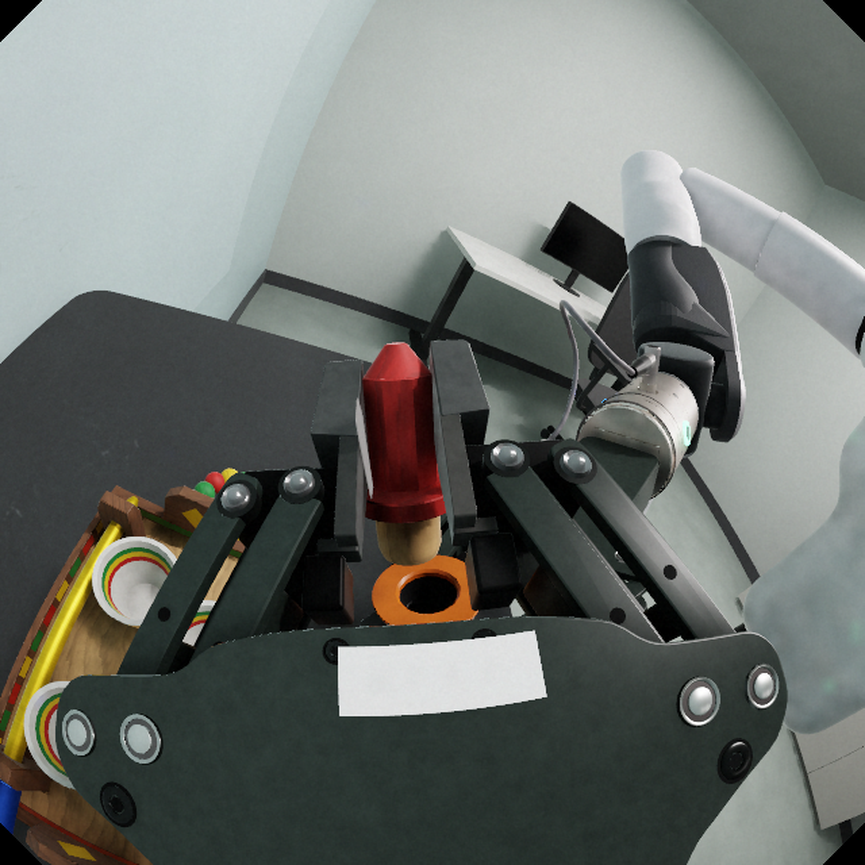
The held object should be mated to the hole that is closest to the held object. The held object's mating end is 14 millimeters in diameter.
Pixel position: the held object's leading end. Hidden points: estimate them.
[410, 550]
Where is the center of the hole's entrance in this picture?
[427, 590]
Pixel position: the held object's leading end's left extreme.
[380, 552]
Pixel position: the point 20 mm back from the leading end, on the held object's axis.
[403, 469]
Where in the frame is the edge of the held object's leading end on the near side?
[411, 568]
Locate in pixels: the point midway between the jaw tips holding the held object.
[396, 373]
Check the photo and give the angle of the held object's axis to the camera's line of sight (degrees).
56
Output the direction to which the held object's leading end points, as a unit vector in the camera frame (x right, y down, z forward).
[0.04, 0.95, 0.29]
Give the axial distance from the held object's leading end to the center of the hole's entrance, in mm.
13.3
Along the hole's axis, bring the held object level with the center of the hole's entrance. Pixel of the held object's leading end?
[415, 591]
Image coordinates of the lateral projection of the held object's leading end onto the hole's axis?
[424, 549]
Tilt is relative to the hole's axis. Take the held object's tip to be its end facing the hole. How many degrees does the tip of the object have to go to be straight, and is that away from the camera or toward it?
6°, away from the camera
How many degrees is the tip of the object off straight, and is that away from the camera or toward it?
6°, toward the camera
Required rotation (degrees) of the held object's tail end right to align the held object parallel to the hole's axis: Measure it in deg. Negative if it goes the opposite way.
-1
